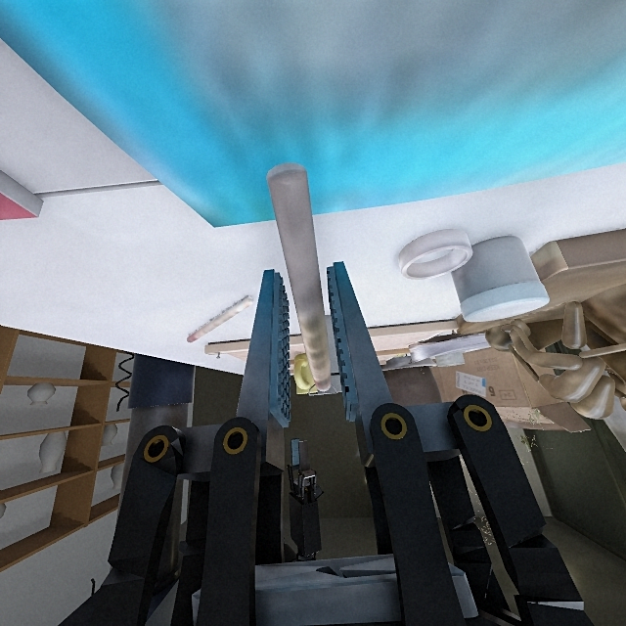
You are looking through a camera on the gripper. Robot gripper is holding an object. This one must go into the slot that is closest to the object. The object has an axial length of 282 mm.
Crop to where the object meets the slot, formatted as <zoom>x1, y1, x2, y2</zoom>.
<zoom>260, 340, 360, 440</zoom>
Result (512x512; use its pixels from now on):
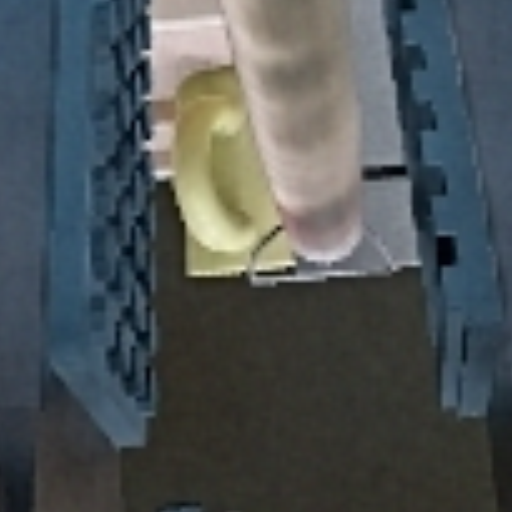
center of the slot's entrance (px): (397, 171)
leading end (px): (323, 275)
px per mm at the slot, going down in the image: 4.0
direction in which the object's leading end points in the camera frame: [0.08, 0.50, 0.86]
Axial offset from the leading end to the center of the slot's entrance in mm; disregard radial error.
Can't tell exactly when looking along the axis: roughly 0 to 11 mm. A look from the side would settle it.
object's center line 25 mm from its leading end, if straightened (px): (325, 275)
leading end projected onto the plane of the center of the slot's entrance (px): (323, 275)
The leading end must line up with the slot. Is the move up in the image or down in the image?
up
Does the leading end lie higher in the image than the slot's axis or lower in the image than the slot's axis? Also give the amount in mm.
25 mm lower
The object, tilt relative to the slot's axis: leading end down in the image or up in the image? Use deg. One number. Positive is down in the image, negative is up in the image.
12
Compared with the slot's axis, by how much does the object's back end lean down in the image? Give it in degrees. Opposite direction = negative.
-12
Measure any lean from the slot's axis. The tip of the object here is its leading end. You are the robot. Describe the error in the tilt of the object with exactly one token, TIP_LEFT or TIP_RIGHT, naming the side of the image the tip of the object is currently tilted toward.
TIP_RIGHT
